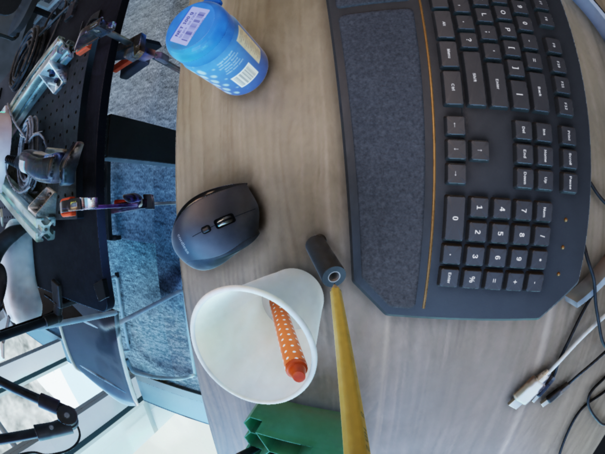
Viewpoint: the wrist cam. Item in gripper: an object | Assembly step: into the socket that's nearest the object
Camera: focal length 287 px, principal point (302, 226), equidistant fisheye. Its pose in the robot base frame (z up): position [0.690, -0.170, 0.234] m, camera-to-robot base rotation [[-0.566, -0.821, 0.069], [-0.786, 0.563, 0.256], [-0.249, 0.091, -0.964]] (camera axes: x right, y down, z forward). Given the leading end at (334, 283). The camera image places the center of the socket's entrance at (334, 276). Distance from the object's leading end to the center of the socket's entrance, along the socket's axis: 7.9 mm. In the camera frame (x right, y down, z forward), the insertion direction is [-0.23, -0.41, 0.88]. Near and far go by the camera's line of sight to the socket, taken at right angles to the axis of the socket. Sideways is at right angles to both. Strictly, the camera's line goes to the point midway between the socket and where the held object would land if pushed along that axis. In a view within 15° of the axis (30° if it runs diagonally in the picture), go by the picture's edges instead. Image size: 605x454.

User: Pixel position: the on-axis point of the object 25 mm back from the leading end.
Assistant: (336, 297)
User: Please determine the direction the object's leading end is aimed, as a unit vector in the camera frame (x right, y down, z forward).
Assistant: [0.05, -0.16, 0.99]
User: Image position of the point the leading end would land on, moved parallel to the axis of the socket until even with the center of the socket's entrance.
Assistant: (331, 277)
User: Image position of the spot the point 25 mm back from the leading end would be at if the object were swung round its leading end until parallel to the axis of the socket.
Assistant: (346, 305)
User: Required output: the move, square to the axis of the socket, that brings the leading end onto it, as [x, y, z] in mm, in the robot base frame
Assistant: [-1.2, -1.9, -1.2]
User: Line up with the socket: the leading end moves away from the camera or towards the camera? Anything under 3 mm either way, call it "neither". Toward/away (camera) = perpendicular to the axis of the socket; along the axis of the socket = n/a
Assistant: neither
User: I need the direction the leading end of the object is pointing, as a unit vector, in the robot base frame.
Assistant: [0.17, 0.12, -0.98]
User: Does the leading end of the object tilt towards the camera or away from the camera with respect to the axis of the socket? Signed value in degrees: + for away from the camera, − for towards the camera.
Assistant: 22
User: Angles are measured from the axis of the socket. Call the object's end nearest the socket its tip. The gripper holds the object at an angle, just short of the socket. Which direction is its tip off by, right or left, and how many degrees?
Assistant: Right, 7 degrees
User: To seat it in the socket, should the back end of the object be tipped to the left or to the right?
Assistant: right
